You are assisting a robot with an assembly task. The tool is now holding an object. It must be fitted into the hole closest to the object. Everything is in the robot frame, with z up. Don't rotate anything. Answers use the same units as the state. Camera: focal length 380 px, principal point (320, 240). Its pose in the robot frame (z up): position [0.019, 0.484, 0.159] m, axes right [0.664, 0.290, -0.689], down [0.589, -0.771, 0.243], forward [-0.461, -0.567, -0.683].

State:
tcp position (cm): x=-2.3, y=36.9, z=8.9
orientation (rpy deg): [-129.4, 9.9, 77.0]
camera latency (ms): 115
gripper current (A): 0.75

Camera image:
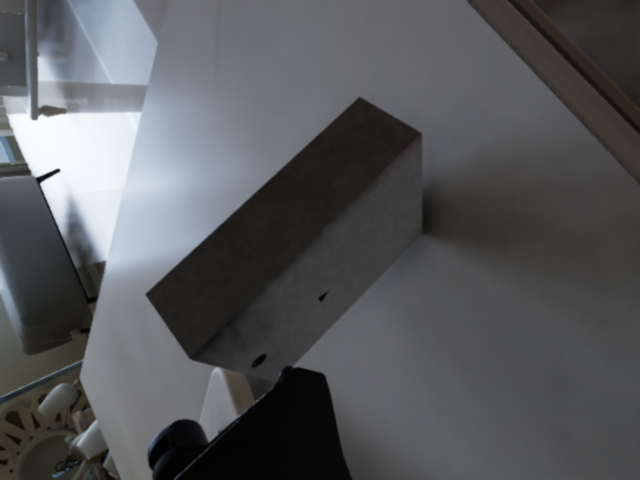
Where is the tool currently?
x=-2.3, y=36.9, z=8.9

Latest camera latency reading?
115 ms

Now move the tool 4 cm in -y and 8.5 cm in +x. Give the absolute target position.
x=6.2, y=32.9, z=8.9

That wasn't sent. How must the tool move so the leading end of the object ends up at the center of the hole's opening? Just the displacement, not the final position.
x=-0.9, y=-0.4, z=0.3
